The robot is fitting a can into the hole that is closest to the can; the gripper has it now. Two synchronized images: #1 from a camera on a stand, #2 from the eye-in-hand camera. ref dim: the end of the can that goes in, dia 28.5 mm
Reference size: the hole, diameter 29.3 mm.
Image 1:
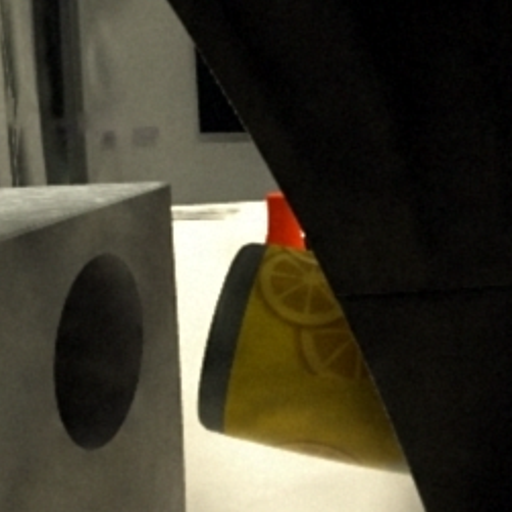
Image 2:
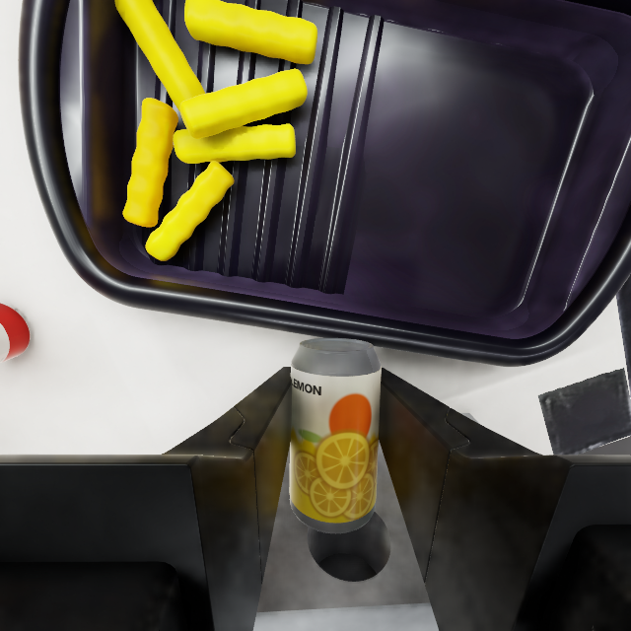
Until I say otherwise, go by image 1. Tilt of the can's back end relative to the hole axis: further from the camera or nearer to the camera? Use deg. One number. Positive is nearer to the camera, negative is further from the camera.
-3

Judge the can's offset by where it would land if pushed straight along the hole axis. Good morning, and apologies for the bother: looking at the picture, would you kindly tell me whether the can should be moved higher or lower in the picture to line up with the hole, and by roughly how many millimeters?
Lower, by 3.9 mm

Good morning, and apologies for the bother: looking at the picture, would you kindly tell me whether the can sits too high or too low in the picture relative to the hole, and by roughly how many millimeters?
Too high, by 3.9 mm

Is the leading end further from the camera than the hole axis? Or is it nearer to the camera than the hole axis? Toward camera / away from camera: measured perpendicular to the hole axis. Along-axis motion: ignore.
Further

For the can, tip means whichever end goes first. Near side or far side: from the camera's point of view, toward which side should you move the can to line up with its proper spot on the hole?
Near side

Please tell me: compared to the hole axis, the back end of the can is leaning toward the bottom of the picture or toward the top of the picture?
Down

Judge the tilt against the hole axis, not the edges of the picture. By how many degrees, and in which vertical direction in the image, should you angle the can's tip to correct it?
10° down
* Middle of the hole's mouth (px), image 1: (105, 352)
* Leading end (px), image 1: (227, 335)
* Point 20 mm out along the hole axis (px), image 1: (240, 364)
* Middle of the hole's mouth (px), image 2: (348, 535)
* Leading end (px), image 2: (332, 501)
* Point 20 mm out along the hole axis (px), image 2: (350, 488)
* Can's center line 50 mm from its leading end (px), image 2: (335, 352)
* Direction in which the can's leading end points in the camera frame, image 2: [-0.02, 1.00, 0.09]
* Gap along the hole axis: 16.7 mm
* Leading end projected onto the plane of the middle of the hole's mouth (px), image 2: (331, 540)
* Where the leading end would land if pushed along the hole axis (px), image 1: (122, 328)

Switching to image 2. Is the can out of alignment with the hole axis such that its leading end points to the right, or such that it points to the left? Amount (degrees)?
Right, 1 deg
